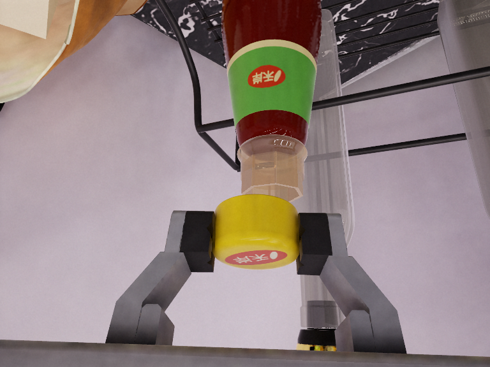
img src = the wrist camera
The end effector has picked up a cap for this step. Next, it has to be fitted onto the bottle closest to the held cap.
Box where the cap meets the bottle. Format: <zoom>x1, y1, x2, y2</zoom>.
<zoom>150, 150, 330, 330</zoom>
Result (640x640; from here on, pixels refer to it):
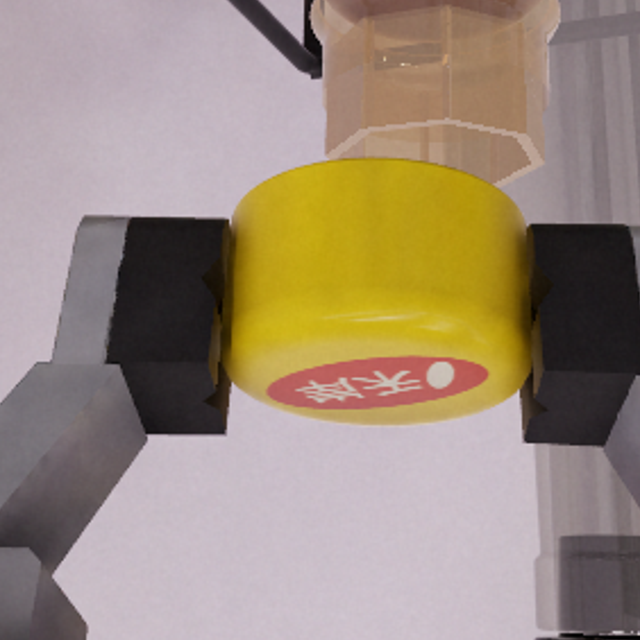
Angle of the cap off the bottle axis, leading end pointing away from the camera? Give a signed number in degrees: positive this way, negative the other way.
10.6
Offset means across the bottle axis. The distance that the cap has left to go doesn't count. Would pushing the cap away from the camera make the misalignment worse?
No
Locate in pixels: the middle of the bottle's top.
x=435, y=159
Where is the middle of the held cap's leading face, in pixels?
x=378, y=230
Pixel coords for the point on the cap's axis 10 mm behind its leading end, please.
x=376, y=318
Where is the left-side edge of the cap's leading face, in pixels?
x=232, y=228
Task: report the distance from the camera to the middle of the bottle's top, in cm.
14.0 cm
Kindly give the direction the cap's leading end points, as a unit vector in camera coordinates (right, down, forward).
[0.04, -0.84, 0.54]
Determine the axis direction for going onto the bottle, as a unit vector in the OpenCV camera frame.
[0.02, -0.93, 0.38]
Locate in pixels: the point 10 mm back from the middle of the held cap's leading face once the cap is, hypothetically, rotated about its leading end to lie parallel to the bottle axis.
x=376, y=323
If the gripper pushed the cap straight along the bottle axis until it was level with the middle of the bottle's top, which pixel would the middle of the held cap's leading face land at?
x=379, y=127
